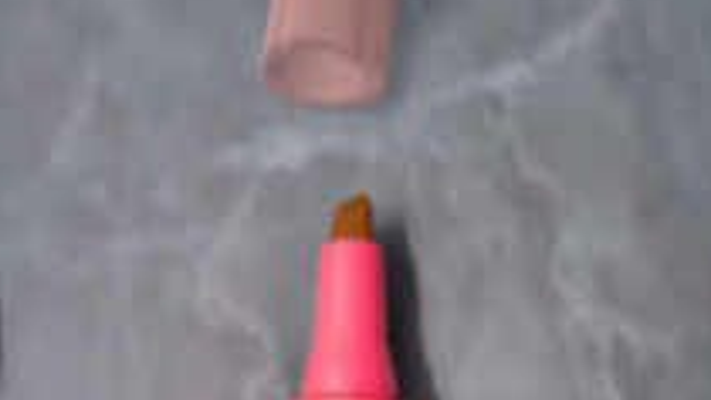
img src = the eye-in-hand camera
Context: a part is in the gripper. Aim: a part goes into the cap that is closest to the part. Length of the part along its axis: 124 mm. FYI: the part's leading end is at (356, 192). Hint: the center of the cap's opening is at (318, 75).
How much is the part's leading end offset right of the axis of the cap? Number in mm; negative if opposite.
6.4
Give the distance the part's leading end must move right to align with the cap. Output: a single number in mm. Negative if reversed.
-6.4
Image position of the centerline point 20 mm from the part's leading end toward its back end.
(353, 354)
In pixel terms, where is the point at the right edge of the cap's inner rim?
(361, 81)
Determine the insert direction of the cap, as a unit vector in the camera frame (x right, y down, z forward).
[0.12, -0.97, 0.20]
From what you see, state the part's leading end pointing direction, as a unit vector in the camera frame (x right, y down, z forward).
[0.03, -0.98, 0.19]
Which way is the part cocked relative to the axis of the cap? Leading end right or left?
Left
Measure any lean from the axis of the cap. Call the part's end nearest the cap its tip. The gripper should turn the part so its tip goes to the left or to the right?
So the tip goes to the right.
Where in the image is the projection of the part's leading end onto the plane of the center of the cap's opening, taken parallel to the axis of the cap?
(370, 81)
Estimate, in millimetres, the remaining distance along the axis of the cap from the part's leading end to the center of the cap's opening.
14.9 mm
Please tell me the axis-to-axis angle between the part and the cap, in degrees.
6°
